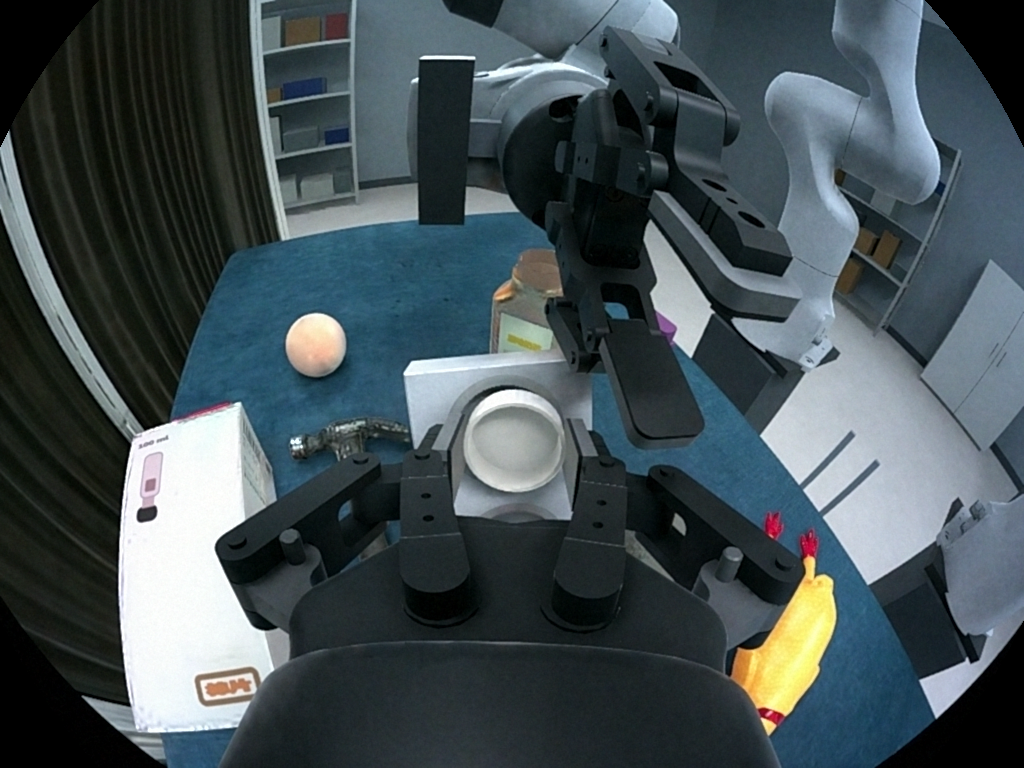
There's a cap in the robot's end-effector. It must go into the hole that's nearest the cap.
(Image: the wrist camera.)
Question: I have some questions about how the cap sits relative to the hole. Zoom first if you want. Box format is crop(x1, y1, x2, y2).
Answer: crop(420, 350, 600, 530)
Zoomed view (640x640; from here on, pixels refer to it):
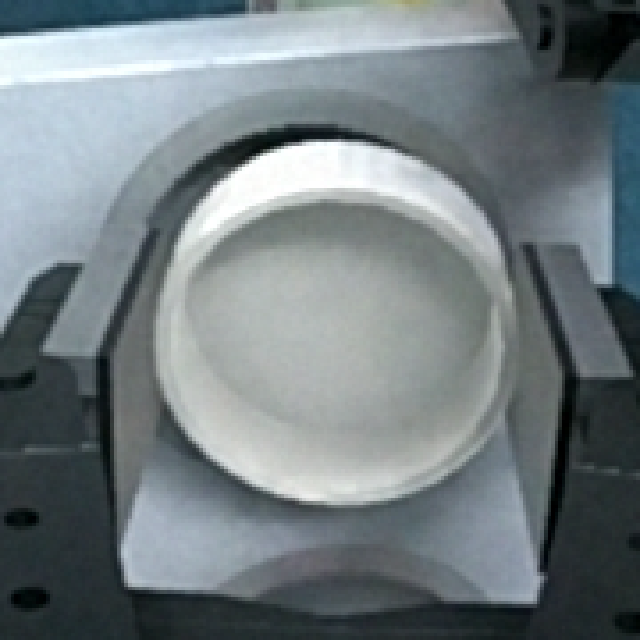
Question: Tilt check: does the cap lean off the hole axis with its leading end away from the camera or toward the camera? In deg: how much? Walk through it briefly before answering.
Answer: Leading end at x=339, y=294
10 mm back along its center line: x=336, y=332
If it were straight, that would be at x=350, y=325
The difference has a component of 2.5 px away from the camera
At about 8.01 px/mm, that's 2.5 / 8.01 = 0.3 mm
Its tail end leans asin(0.3 / 10) = 2° that way, so its leading end points toward the camera
Final answer: Toward, 2°
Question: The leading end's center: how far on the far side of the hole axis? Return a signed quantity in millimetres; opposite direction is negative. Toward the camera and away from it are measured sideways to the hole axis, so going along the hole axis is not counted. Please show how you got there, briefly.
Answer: Leading end at x=339, y=294, hole at x=306, y=297
Gap along the axis ≈ 5.9 mm
Pushed straight in, it lands at x=332, y=277
Its miss has a component of 10.1 px toward the camera
Scale that way ≈ 7.43 px/mm
Offset = 10.1 / 7.43 = 1.4 mm
Final answer: -1.4
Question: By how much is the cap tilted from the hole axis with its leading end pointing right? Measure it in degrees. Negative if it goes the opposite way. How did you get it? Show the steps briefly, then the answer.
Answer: Leading end at x=339, y=294
10 mm back along its center line: x=336, y=332
If it were straight, that would be at x=350, y=325
The difference has a component of 15.5 px left
At about 8.79 px/mm, that's 15.5 / 8.79 = 1.8 mm
Its tail end leans asin(1.8 / 10) = 10° that way, so its leading end points right
Final answer: 10
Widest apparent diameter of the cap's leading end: 336 px
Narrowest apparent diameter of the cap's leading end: 296 px
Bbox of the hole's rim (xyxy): [126, 124, 480, 453]
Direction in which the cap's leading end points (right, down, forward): [0.03, -0.32, 0.95]
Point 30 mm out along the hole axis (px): x=338, y=399
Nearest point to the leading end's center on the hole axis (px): x=311, y=314
